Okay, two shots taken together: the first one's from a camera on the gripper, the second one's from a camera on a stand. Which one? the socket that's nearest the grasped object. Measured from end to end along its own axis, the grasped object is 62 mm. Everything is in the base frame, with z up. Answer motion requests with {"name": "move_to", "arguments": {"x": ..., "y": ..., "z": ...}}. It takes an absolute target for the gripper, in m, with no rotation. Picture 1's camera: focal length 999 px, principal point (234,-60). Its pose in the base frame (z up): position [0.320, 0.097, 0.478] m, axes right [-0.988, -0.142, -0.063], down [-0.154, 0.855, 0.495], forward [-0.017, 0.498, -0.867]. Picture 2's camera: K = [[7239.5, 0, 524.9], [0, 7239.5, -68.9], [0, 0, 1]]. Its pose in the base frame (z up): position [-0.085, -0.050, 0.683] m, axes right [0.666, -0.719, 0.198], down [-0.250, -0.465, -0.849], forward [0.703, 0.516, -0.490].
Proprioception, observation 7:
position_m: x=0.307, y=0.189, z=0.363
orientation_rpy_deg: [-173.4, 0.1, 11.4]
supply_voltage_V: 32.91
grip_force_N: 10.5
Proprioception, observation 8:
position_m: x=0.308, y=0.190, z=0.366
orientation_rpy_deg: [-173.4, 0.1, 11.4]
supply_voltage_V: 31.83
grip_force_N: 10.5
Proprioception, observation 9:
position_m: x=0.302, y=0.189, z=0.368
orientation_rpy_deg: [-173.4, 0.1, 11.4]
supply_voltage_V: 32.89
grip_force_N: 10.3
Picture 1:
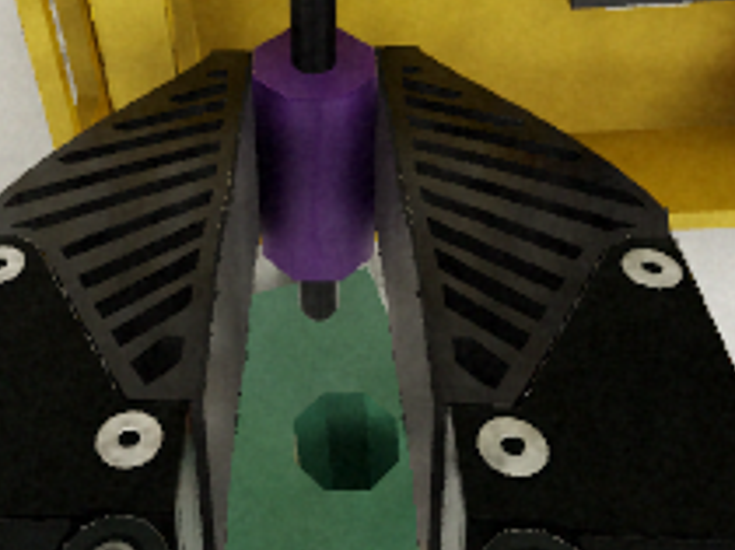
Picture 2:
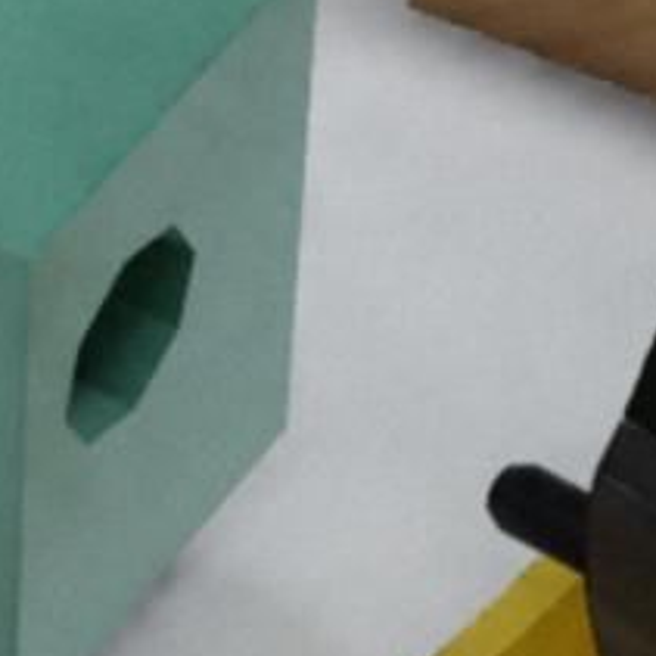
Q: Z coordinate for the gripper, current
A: 0.368 m
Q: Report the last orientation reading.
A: [-173.4, 0.1, 11.4]
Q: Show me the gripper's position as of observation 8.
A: x=0.308, y=0.190, z=0.366
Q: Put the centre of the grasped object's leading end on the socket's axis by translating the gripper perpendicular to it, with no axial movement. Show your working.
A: Now at x=0.302, y=0.189, z=0.368
Move by x=-0.002, y=-0.001, z=0.000
x: 0.302 - 0.002 = 0.300
y: 0.189 - 0.001 = 0.188
z: 0.368 + 0.000 = 0.368
Final answer: {"name": "move_to", "arguments": {"x": 0.300, "y": 0.188, "z": 0.368}}
